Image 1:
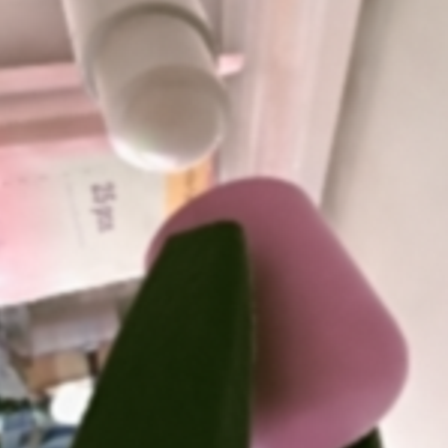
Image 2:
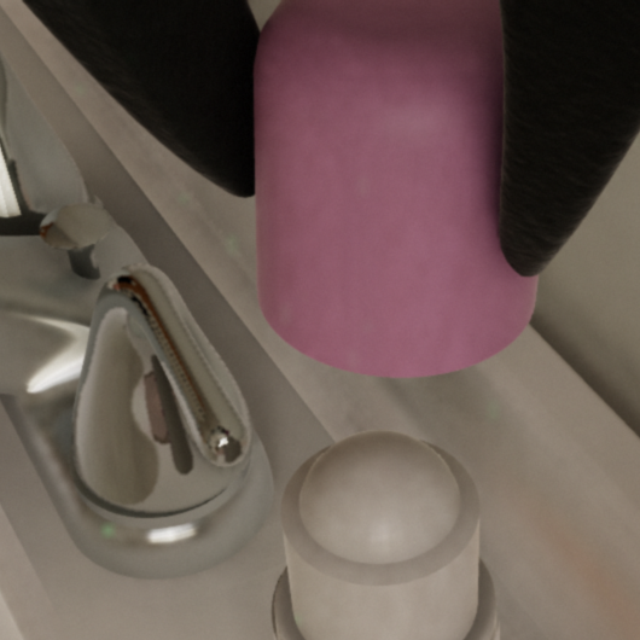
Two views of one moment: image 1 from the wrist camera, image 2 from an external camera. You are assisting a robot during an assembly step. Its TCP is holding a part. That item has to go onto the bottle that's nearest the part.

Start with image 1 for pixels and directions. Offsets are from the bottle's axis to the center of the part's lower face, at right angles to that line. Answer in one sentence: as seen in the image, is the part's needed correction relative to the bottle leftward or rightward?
Its needed correction is leftward.
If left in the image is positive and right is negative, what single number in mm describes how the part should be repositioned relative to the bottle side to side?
+3.4 mm
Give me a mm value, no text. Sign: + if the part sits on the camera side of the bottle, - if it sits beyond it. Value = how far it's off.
-1.5
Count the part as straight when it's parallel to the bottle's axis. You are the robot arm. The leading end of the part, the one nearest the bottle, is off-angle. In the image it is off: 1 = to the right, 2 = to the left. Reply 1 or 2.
2
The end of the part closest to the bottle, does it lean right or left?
It leans left.
